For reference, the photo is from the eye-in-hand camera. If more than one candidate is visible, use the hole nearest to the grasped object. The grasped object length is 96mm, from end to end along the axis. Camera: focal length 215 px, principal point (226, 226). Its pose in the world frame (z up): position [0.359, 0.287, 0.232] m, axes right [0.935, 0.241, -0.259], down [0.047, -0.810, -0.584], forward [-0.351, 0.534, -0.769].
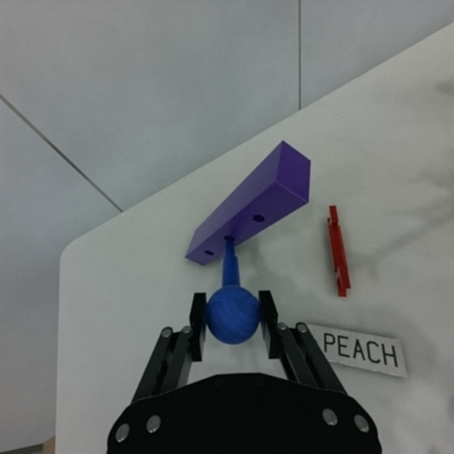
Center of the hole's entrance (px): (229, 238)
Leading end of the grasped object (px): (229, 240)
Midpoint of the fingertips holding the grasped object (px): (232, 305)
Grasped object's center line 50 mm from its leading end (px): (231, 279)
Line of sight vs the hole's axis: 60.6°
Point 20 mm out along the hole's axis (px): (224, 257)
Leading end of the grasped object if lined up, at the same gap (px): (229, 239)
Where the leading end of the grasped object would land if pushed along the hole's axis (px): (229, 239)
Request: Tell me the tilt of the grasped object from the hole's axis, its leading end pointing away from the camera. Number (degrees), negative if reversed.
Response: 27.5
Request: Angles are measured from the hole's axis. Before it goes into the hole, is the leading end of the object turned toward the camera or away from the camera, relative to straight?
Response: away
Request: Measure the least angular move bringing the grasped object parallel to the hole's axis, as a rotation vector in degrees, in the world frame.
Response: [21, 0, -20]
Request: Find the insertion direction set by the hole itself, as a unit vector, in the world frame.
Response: [0.00, 1.00, 0.00]
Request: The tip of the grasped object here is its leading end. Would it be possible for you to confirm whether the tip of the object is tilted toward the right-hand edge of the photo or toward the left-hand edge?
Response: It is tilted toward the left-hand edge.
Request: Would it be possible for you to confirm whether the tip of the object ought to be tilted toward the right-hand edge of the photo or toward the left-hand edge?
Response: It ought to be tilted toward the right-hand edge.
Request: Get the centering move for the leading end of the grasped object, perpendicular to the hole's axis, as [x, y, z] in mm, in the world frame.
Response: [0.2, 0.0, 1.5]
